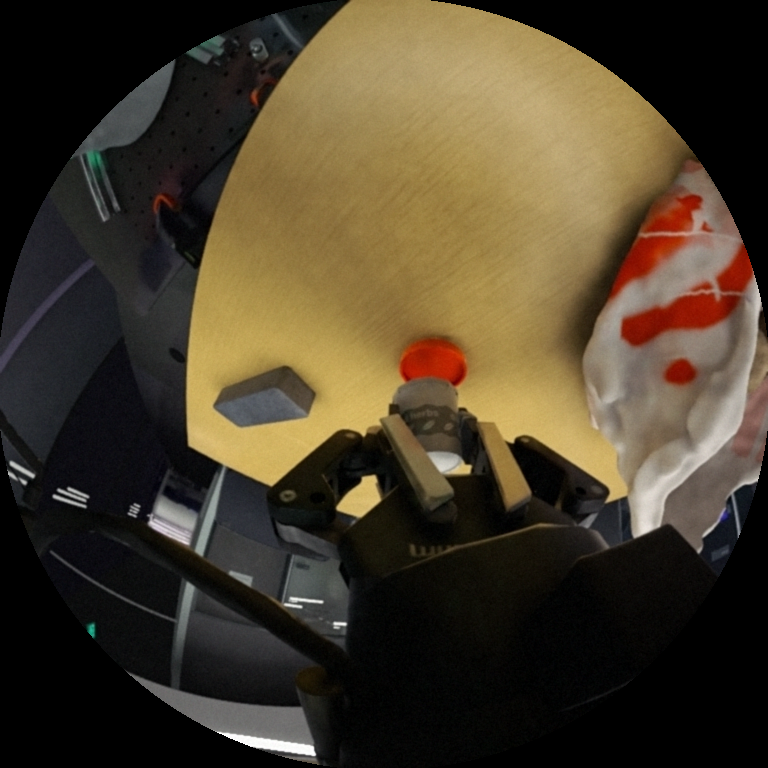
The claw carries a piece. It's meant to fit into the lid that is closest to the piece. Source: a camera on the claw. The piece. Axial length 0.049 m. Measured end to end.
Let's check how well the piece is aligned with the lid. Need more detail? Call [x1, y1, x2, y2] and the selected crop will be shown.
[360, 330, 520, 490]
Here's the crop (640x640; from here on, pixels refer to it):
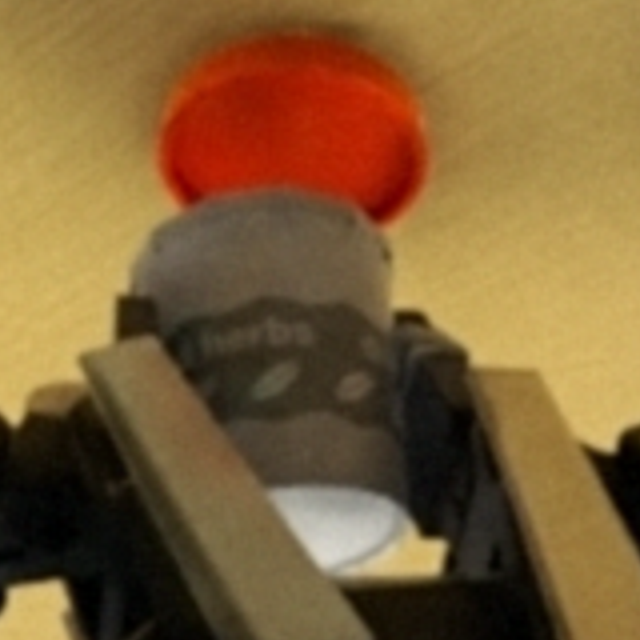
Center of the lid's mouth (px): (293, 167)
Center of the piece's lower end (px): (261, 275)
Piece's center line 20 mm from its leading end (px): (271, 373)
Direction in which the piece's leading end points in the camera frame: [0.01, -0.75, 0.66]
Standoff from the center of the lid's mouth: 0.027 m
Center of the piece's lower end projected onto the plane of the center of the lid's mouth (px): (268, 160)

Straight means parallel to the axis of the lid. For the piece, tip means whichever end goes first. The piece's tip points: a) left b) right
a

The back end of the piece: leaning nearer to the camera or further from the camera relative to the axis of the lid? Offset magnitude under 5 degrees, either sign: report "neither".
neither
